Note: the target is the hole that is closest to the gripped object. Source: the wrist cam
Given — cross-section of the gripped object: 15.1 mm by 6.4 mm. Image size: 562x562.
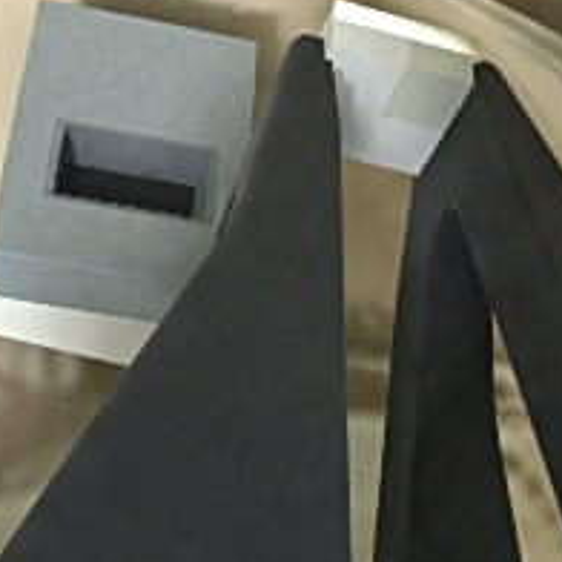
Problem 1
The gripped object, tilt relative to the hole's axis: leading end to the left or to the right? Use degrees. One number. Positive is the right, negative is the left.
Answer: 2
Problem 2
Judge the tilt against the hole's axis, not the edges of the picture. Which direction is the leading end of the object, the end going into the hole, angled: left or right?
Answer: right
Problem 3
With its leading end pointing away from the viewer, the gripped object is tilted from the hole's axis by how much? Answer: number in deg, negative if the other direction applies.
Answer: -5
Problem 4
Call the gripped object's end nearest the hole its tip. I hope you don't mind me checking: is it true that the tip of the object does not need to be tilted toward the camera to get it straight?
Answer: Yes
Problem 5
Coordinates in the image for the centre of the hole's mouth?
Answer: (133, 171)
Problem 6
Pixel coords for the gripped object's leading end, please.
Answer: (358, 136)
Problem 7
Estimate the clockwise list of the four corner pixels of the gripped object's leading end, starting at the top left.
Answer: (292, 97), (425, 131), (424, 177), (287, 143)
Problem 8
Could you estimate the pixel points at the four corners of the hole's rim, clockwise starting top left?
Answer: (64, 123), (210, 151), (204, 220), (52, 193)
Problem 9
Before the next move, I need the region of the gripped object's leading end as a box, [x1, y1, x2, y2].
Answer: [287, 97, 425, 177]
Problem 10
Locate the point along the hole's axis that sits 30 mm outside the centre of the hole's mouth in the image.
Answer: (181, 23)
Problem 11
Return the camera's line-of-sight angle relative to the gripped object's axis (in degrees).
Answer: 43 deg
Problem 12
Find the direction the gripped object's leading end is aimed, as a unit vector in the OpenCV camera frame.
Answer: [-0.34, 0.57, 0.75]
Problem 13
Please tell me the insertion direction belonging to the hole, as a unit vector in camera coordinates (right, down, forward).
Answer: [-0.35, 0.50, 0.80]
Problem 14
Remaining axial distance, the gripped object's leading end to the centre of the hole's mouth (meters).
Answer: 0.026 m
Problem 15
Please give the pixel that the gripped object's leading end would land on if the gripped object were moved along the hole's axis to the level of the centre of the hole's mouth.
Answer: (290, 249)
